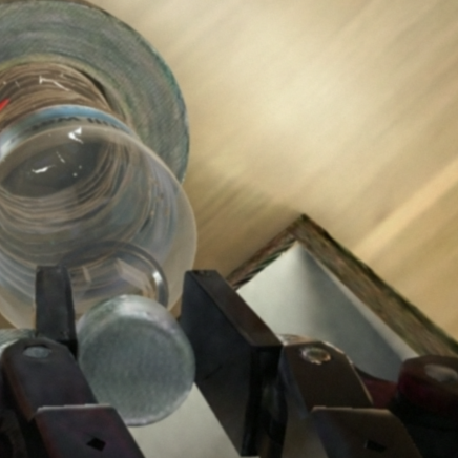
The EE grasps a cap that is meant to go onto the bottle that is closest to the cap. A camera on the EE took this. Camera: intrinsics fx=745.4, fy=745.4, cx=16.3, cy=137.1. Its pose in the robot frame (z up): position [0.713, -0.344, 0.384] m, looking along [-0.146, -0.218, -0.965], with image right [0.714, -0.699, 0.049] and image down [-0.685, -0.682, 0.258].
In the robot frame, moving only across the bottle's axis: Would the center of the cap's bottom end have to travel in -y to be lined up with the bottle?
No

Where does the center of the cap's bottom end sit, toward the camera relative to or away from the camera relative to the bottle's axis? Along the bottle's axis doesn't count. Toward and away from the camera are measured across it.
Away

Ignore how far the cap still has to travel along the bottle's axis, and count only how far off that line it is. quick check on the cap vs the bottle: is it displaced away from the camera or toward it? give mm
away from the camera, 6.2 mm

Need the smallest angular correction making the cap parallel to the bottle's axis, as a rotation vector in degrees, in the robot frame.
[1, -2, 0]

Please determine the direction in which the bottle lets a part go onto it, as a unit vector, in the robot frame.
[0.00, 0.00, -1.00]

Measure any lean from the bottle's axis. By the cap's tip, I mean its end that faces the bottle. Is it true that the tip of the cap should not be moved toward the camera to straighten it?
No

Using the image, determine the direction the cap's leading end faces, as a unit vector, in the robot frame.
[-0.03, -0.03, -1.00]

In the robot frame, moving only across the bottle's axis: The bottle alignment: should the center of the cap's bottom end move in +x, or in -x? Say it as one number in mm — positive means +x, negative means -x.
2.3
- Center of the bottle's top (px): [112, 315]
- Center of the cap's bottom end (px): [126, 349]
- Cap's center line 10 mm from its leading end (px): [135, 373]
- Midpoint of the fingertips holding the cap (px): [123, 307]
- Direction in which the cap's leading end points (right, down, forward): [-0.05, -0.22, 0.97]
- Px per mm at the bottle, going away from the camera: 4.0
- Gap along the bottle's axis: 5.1 mm
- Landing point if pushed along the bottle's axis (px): [122, 337]
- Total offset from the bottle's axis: 6.2 mm
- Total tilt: 2°
